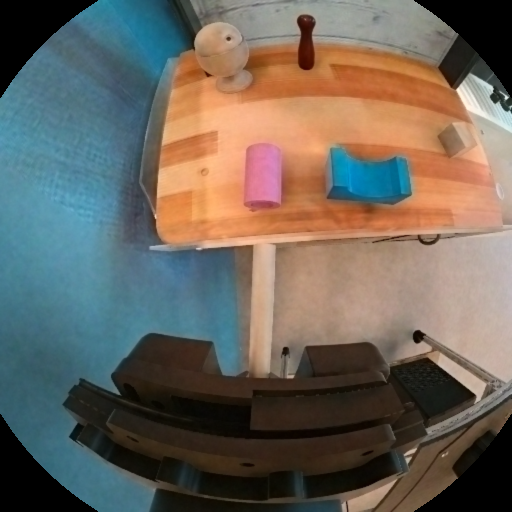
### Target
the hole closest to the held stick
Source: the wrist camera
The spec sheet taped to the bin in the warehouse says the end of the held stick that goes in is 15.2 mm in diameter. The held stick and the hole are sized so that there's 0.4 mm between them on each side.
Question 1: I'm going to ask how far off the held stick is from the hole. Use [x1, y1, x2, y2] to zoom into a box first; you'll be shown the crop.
[190, 170, 370, 350]
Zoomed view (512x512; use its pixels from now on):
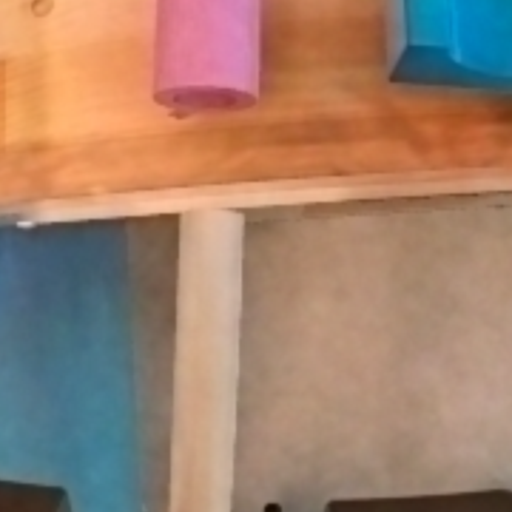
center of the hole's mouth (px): x=205, y=100
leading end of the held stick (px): x=212, y=213
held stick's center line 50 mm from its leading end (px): x=203, y=421
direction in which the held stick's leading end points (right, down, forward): [0.04, -1.00, 0.08]
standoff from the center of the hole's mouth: 27.6 mm
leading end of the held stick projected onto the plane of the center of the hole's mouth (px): x=215, y=100
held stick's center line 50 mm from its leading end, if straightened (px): x=204, y=417
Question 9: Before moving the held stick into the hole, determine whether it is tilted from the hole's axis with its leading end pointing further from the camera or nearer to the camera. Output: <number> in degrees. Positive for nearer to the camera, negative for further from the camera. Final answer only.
-4
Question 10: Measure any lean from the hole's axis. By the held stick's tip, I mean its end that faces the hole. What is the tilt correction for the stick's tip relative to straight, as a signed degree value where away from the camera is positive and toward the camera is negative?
-4°
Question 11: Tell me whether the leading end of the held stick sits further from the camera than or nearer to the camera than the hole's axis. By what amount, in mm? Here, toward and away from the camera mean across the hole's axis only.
Can't tell exactly from this view: probably between 4.0 mm nearer and 8.0 mm further. A closer look or another angle would help.
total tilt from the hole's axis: 5 degrees
